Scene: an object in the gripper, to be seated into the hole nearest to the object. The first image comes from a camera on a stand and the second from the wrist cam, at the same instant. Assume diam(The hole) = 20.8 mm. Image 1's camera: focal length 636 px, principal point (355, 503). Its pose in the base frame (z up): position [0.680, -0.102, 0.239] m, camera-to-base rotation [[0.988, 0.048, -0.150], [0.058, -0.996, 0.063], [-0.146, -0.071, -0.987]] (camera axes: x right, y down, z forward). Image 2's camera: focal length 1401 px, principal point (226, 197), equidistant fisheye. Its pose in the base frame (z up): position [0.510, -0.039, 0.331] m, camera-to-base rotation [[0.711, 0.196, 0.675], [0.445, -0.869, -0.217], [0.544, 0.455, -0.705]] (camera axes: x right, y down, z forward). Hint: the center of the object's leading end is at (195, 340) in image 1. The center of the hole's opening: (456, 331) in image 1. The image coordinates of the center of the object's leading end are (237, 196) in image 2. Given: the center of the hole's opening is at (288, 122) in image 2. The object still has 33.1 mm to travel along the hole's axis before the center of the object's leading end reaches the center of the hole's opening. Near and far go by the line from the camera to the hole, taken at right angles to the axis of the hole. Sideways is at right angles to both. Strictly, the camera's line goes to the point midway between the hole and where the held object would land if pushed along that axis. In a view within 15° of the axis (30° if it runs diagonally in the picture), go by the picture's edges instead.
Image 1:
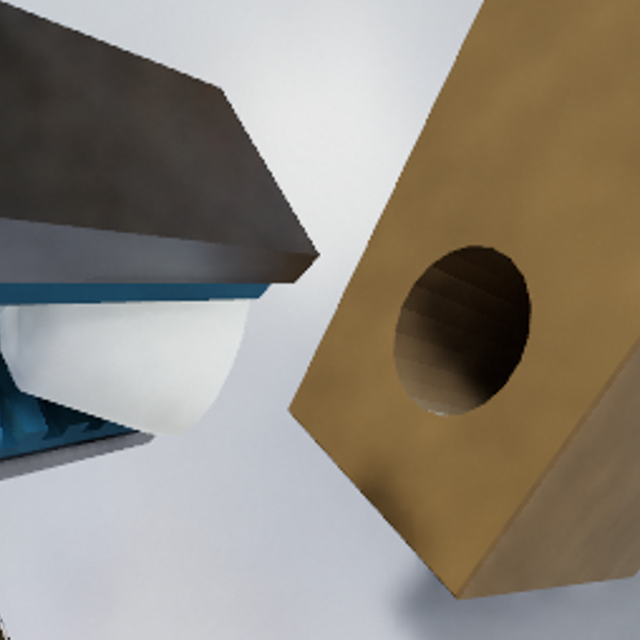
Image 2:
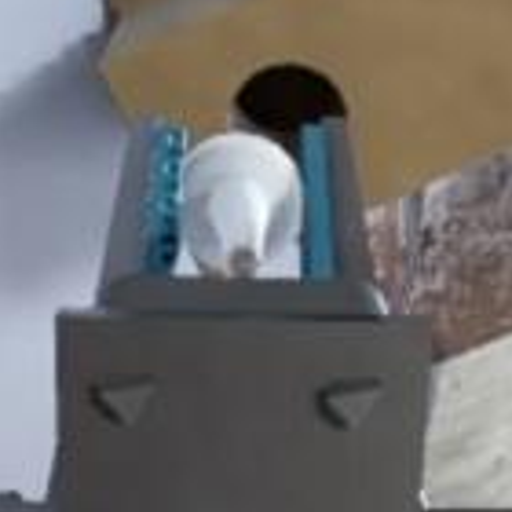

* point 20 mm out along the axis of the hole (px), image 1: (340, 289)
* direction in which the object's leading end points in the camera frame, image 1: [0.74, 0.22, 0.63]
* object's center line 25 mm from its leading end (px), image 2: (239, 214)
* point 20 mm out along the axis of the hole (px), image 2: (291, 152)
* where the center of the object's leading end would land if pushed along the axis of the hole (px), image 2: (238, 140)
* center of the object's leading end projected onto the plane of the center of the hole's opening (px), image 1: (417, 392)
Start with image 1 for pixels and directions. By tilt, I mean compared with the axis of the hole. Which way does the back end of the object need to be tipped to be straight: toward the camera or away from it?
The back end needs to be tipped toward the camera.
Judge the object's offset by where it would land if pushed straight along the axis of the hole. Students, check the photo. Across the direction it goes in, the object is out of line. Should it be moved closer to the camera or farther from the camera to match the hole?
Closer
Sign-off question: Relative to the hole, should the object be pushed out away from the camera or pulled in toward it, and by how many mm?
In toward the camera, 3 mm
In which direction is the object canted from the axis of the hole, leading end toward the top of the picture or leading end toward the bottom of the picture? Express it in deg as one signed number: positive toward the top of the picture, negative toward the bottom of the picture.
-8.5
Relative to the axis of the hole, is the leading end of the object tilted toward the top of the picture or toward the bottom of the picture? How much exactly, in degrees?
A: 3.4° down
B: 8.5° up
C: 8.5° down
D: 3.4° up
C
